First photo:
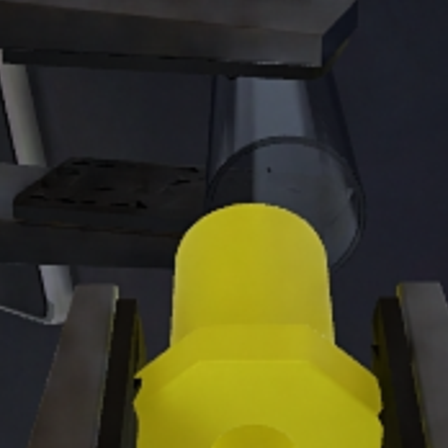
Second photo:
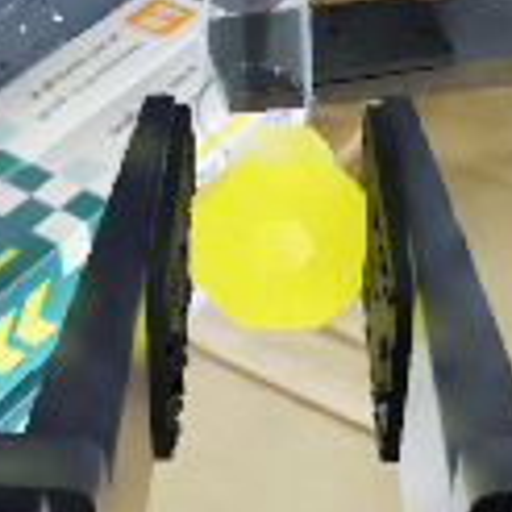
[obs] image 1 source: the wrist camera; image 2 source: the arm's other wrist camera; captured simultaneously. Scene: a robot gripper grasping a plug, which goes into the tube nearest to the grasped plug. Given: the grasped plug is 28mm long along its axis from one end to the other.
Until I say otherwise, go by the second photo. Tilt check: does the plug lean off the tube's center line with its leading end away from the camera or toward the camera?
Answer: away
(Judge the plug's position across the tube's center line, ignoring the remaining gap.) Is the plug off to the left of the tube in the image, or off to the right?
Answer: It's off to the right.
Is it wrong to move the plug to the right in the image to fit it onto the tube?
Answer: Yes
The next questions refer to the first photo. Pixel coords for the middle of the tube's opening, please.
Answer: [285, 215]
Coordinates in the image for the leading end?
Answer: [250, 262]
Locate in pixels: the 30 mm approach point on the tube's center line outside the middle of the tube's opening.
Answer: [294, 317]
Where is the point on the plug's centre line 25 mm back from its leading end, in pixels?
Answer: [253, 429]
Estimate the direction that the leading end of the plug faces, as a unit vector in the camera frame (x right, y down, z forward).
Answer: [0.02, -0.62, 0.78]
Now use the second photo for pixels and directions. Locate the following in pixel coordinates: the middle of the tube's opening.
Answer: [253, 113]
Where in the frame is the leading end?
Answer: [280, 170]
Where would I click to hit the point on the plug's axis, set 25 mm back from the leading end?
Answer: [281, 237]
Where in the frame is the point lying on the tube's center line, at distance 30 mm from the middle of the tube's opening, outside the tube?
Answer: [250, 238]
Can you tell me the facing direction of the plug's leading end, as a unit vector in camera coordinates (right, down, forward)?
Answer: [0.06, -0.20, 0.98]
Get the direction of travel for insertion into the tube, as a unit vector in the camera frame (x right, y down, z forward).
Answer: [0.05, -0.49, 0.87]
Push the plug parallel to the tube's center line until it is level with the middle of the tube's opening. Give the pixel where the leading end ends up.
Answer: [279, 113]
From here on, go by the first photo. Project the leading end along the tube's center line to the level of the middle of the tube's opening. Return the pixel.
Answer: [249, 216]
